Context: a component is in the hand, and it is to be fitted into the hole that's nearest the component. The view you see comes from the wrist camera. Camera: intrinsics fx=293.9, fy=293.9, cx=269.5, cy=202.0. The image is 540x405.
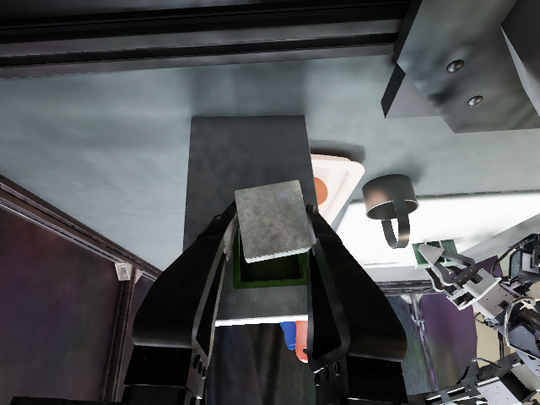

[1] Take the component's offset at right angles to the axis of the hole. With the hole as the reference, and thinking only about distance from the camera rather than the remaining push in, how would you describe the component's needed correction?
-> Closer to the camera
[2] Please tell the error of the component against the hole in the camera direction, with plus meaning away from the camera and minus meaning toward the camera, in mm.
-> +10.6 mm
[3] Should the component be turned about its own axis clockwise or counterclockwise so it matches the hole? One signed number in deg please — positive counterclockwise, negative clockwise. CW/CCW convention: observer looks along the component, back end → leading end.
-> -7
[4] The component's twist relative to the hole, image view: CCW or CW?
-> CCW
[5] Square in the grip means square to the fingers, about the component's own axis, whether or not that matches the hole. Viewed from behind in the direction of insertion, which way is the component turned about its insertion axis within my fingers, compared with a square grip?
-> Anticlockwise
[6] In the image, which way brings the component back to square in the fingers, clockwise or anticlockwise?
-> clockwise
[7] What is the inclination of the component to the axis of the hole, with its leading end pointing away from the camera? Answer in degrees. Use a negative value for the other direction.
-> 9
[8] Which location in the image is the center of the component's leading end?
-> (271, 225)
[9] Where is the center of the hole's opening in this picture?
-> (269, 247)
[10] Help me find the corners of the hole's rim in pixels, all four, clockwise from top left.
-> (238, 219), (297, 217), (303, 278), (239, 282)
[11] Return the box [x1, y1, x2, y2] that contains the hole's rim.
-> [238, 217, 303, 282]
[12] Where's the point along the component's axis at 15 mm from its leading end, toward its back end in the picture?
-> (272, 220)
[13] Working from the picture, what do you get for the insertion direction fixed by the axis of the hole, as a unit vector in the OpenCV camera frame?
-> [-0.04, 0.43, 0.90]
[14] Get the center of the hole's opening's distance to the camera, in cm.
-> 17.9 cm
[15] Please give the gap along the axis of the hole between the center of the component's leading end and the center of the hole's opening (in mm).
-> 9.1 mm
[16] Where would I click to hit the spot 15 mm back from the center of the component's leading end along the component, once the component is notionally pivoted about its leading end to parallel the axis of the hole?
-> (272, 216)
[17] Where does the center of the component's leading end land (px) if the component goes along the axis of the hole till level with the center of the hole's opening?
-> (270, 231)
